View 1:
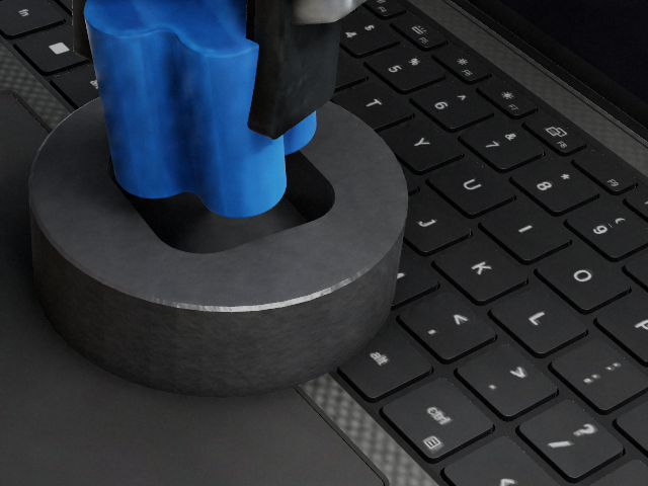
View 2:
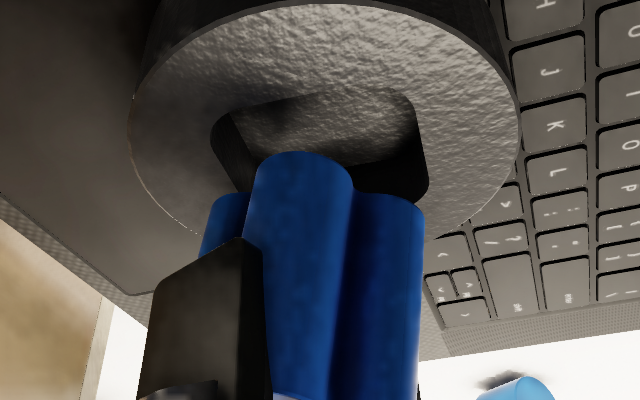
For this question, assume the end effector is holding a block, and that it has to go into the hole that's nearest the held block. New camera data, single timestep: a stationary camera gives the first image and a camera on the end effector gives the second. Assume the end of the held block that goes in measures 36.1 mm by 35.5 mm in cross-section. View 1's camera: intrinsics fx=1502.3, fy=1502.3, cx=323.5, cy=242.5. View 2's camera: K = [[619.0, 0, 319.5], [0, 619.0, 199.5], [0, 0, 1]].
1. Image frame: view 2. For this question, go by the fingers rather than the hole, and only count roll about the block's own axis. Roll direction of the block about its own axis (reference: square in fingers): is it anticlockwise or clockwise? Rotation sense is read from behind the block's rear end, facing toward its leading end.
anticlockwise
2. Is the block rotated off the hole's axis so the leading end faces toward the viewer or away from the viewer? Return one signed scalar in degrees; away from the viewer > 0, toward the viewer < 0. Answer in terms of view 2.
-4.0
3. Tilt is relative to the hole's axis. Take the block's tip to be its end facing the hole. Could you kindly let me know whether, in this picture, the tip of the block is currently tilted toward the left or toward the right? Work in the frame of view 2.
The tip is tilted toward the right.
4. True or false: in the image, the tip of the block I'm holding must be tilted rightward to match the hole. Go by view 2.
False
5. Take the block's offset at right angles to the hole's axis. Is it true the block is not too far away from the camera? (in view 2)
No
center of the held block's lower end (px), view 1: [216, 148]
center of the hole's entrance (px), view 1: [220, 179]
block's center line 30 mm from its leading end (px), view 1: [204, 31]
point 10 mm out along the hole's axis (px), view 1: [222, 141]
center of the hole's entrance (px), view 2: [324, 165]
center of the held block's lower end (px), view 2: [315, 216]
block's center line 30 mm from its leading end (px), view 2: [293, 363]
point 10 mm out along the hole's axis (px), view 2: [325, 204]
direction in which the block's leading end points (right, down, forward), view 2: [0.12, -0.83, 0.54]
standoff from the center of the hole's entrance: 11 mm
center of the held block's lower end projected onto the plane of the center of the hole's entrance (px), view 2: [314, 174]
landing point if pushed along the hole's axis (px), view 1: [214, 189]
